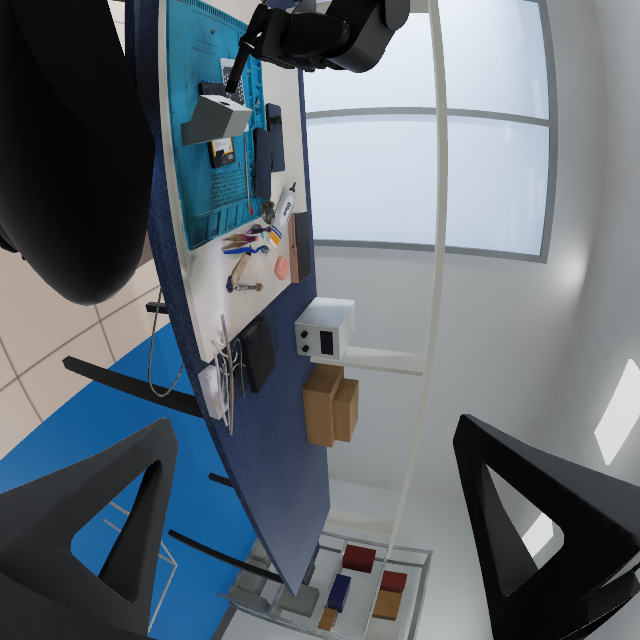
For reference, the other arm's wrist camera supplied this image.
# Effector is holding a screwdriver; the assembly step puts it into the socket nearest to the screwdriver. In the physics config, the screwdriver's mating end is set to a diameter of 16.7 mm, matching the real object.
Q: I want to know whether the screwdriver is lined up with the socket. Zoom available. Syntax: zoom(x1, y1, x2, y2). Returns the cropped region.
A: zoom(190, 30, 290, 130)
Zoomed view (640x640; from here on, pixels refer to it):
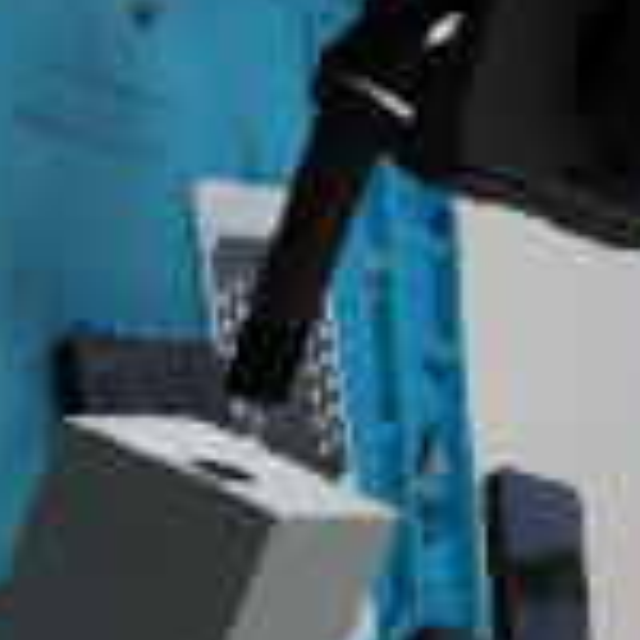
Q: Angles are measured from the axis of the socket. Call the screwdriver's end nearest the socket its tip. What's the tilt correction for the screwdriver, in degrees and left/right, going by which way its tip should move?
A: 4° left
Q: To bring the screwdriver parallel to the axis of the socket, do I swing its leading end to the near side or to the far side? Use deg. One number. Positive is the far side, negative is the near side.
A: 5
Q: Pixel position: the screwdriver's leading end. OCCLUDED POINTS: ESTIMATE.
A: (253, 399)
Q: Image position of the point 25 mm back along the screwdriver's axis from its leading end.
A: (287, 302)
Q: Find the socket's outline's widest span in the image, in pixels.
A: 72
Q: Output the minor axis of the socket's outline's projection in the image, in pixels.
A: 14
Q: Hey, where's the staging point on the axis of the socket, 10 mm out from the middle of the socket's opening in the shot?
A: (238, 433)
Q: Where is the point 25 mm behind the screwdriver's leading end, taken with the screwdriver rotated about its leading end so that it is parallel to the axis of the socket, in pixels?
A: (293, 305)
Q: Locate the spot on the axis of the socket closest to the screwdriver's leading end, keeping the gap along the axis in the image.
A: (252, 399)
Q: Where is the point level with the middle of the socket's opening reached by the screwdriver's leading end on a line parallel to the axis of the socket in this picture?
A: (224, 471)
